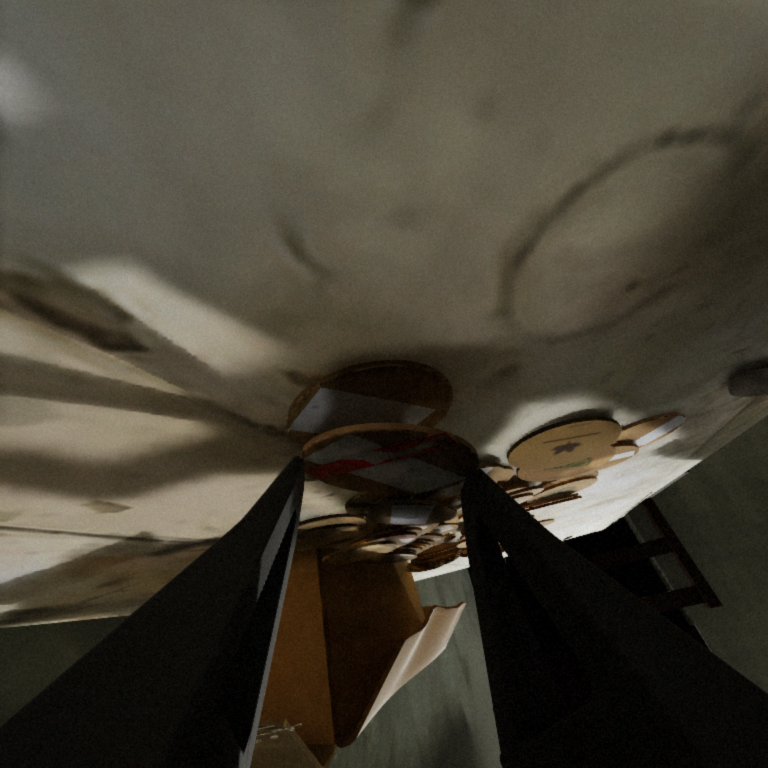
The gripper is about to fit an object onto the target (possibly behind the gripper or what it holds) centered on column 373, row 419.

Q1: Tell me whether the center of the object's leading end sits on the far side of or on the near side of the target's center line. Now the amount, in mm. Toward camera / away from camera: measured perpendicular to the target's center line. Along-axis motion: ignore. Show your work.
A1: Leading end at (389, 463), target at (373, 419)
Gap along the axis ≈ 14.7 mm
Pushed straight on, it lands at (380, 423)
Its miss has a component of 6.0 px to the far side
Scale that way ≈ 1.4 px/mm
Offset = 6.0 / 1.4 = 4.3 mm
Answer: Far side, 4.3 mm

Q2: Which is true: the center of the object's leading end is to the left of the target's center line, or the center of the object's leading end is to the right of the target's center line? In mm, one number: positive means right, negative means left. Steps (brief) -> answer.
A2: Leading end at (389, 463), target at (373, 419)
Gap along the axis ≈ 14.7 mm
Pushed straight on, it lands at (380, 423)
Its miss has a component of 5.7 px right
Scale that way ≈ 2.93 px/mm
Offset = 5.7 / 2.93 = 1.9 mm
Answer: 1.9

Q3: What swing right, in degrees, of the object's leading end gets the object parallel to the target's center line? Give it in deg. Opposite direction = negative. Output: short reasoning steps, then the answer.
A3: Leading end at (389, 463)
10 mm back along its center line: (388, 494)
If it were straight, that would be at (396, 493)
The difference has a component of 7.6 px left
At about 3.28 px/mm, that's 7.6 / 3.28 = 2.3 mm
Its back end leans asin(2.3 / 10) = 13° that way, so its leading end points right
Answer: -13

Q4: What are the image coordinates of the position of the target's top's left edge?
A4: (290, 438)

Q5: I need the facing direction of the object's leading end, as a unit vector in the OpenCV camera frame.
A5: [0.03, -0.82, 0.56]

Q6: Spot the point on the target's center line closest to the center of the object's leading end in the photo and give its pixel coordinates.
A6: (382, 459)

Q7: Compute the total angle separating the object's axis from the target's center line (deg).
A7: 13°
